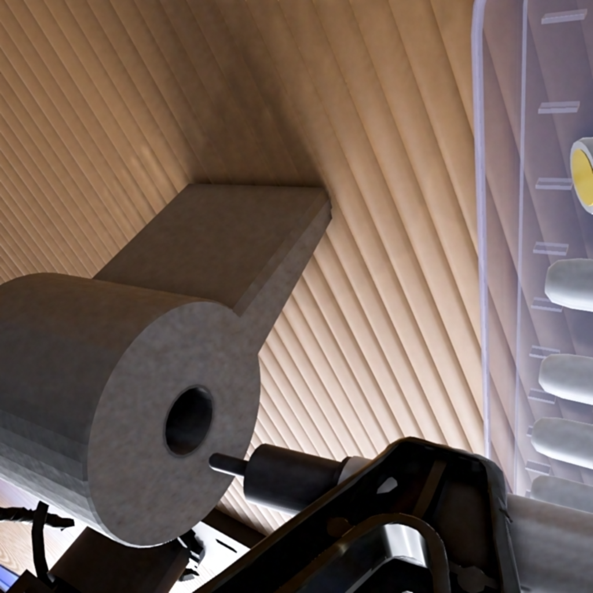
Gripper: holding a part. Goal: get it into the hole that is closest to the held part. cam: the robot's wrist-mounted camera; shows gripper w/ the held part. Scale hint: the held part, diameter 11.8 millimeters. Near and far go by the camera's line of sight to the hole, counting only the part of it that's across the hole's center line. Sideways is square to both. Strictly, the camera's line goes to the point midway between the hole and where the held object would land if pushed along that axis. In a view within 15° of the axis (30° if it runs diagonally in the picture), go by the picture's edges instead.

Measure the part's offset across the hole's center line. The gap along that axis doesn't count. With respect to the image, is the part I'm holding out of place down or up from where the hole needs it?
down

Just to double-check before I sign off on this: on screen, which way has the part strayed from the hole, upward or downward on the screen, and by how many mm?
Downward, 5 mm

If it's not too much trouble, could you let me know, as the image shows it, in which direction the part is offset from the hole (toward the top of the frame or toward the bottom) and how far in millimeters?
Toward the bottom of the frame, 5 mm

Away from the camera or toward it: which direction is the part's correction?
Away from the camera.

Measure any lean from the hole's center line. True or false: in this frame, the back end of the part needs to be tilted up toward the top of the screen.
False

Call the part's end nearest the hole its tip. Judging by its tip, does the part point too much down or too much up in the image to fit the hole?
down

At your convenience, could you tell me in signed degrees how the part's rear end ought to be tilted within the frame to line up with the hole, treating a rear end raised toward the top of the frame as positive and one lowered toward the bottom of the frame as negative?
-4°

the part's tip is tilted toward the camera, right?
yes
